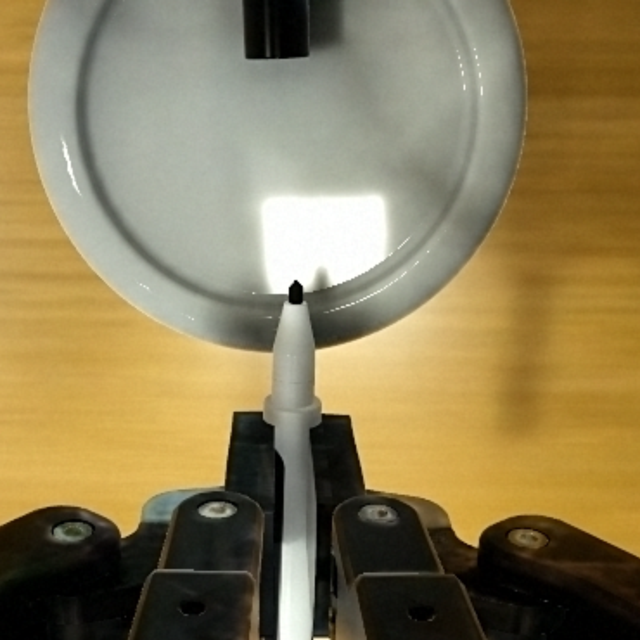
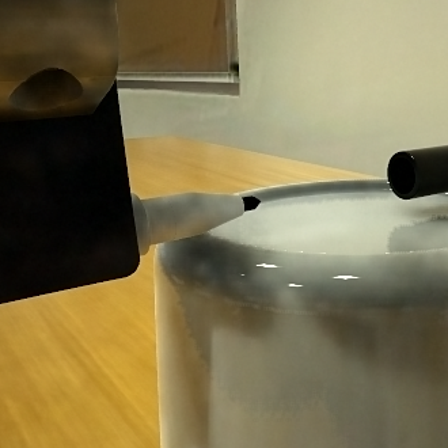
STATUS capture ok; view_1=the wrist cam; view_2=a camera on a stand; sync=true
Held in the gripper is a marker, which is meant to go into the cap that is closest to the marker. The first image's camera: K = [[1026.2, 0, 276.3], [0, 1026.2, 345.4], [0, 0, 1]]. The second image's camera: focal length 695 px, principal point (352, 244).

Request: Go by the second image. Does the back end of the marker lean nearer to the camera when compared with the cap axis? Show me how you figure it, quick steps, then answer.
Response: Leading end at (261, 201)
10 mm back along its center line: (206, 211)
If it were straight, that would be at (207, 210)
The difference has a component of 1.8 px further from the camera
At about 2.74 px/mm, that's 1.8 / 2.74 = 0.7 mm
Its back end leans asin(0.7 / 10) = 4° that way, so its leading end points nearer to the camera
=> No
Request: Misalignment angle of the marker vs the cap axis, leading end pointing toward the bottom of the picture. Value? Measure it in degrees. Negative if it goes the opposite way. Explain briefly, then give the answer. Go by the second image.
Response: Leading end at (261, 201)
10 mm back along its center line: (206, 211)
If it were straight, that would be at (207, 210)
The difference has a component of 0.9 px toward the bottom of the picture
At about 6.2 px/mm, that's 0.9 / 6.2 = 0.1 mm
Its back end leans asin(0.1 / 10) = 1° that way, so its leading end points toward the top of the picture
=> -1
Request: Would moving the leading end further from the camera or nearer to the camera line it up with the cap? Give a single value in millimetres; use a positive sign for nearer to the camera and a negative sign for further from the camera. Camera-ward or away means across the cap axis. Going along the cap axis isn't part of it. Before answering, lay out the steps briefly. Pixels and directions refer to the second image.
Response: The second image: leading end at (261, 201), cap at (402, 175)
The first image: leading end at (296, 278), cap at (277, 58)
Let g be the gap along the axis, d the offset away from the second image's camera, and s the offset downward in the second image
s ≈ 0.3 mm
In the second image it looks 24.3 mm out along the axis: 0.74 g + 0.67 d = 24.3
In the first image it looks 1.7 mm across the axis (right is positive): -0.97 d + 0.22 s = 1.7
Solving: g = 34.4 mm, d = -1.7 mm
=> -1.7
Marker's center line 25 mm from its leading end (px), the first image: (292, 422)
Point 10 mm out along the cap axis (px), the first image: (279, 125)
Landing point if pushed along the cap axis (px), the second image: (408, 176)
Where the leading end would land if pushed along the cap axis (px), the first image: (288, 57)
